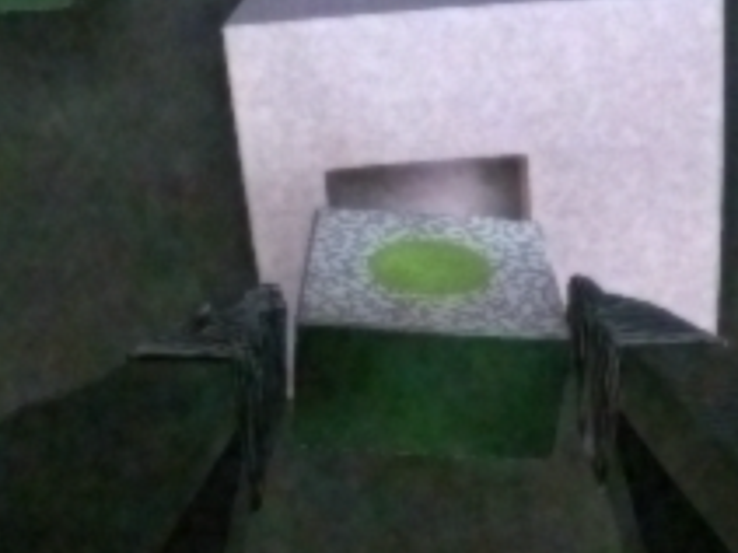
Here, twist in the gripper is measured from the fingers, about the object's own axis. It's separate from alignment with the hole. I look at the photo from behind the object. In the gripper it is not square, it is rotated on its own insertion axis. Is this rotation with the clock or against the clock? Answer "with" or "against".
with
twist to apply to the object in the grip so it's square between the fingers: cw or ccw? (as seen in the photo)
ccw
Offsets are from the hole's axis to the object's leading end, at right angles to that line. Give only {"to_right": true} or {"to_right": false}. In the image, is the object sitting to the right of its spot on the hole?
{"to_right": false}
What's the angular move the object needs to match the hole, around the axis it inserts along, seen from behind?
9 degrees counterclockwise
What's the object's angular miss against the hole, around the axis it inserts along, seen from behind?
9 degrees clockwise
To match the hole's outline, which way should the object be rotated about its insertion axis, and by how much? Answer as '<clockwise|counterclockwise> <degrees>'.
counterclockwise 9
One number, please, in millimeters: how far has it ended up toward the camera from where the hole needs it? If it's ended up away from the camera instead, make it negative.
+3.5 mm
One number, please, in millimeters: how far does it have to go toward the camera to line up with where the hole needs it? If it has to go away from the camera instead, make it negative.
-3.5 mm
